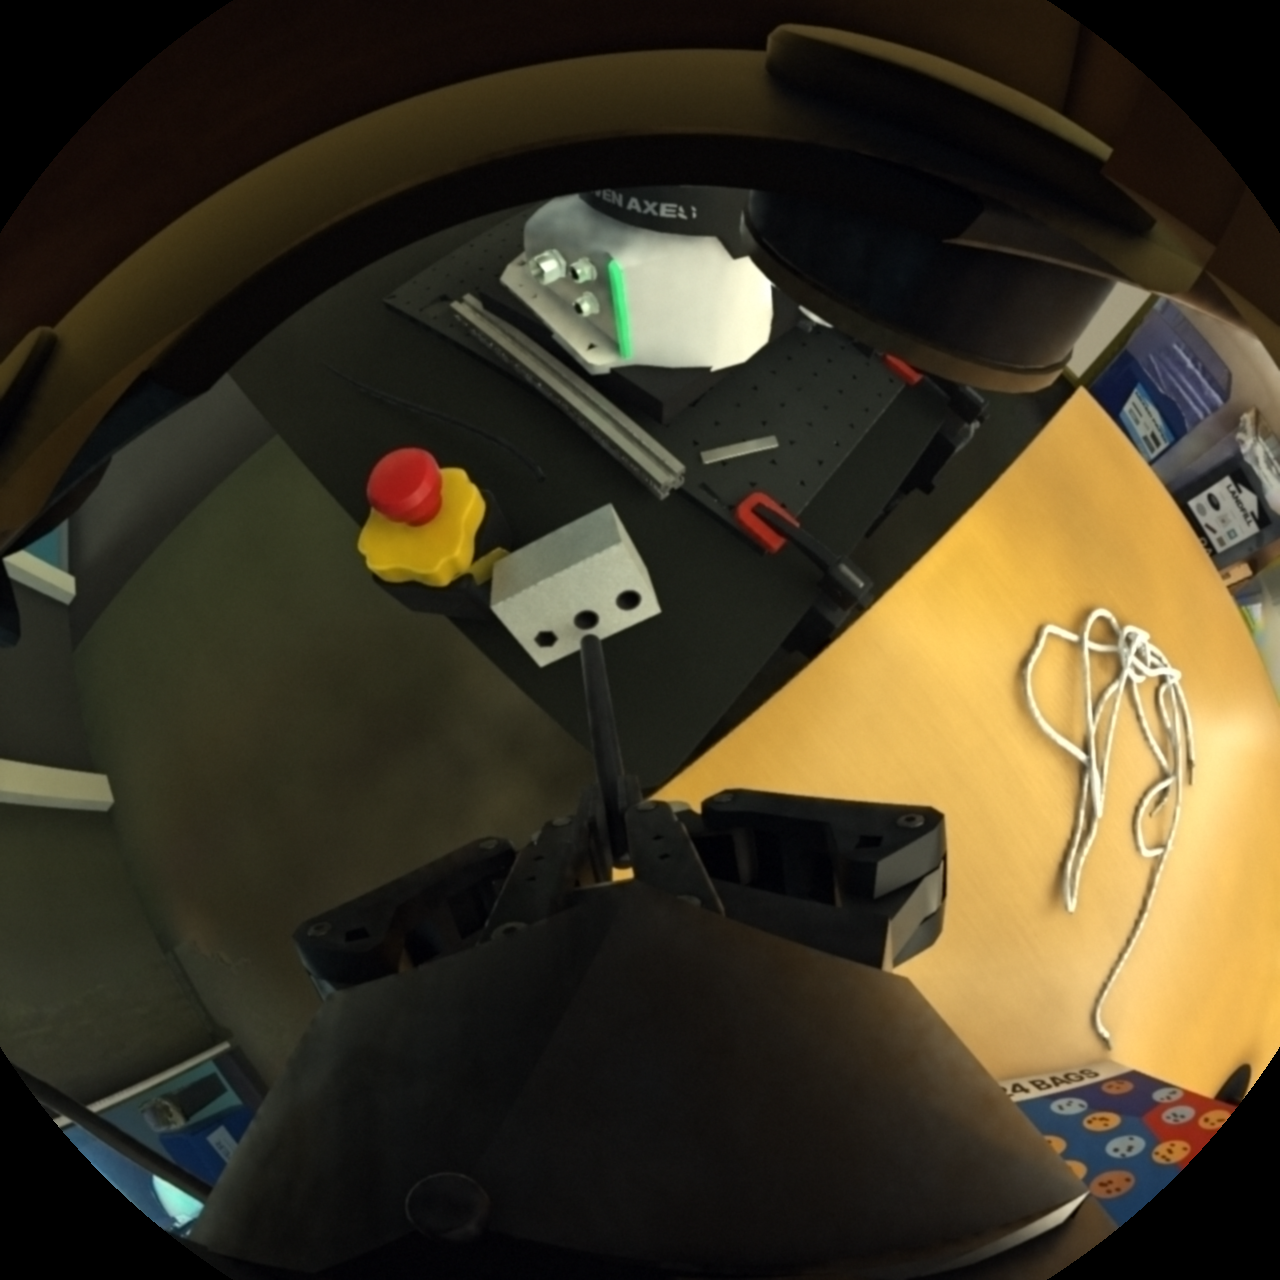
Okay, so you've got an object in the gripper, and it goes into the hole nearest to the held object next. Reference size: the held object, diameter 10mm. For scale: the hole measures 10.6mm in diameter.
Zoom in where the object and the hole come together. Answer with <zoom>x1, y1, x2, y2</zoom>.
<zoom>550, 580, 670, 700</zoom>
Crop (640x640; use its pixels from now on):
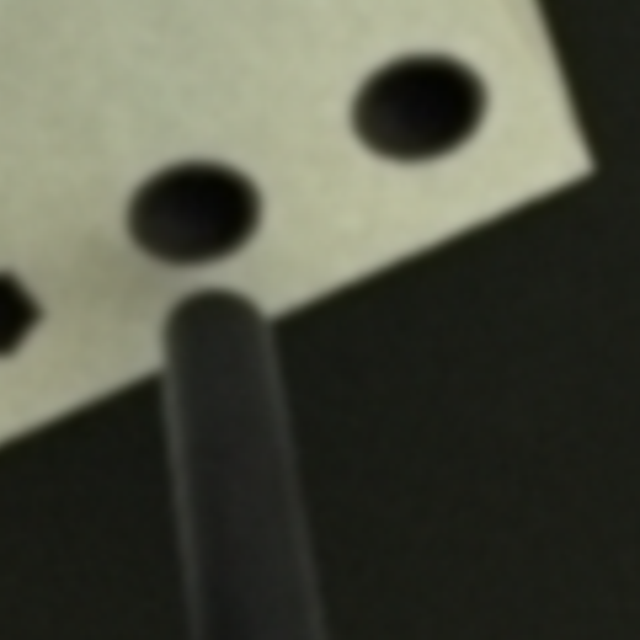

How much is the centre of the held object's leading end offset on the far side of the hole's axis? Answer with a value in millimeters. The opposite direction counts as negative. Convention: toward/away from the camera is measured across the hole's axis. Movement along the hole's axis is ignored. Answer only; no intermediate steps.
3.8

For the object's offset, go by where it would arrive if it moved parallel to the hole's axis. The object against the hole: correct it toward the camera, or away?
toward the camera

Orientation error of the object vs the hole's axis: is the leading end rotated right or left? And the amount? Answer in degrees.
0.6° right

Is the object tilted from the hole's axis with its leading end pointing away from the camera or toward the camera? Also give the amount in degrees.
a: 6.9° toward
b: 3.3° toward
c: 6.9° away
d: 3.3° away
c
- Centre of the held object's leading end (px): [212, 319]
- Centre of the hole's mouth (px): [194, 213]
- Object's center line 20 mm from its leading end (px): [231, 453]
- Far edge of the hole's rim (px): [201, 256]
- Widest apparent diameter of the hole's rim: 114 px
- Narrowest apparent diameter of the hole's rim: 88 px
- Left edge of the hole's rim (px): [137, 222]
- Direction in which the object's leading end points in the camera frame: [-0.16, -0.57, 0.81]
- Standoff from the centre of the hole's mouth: 10.7 mm
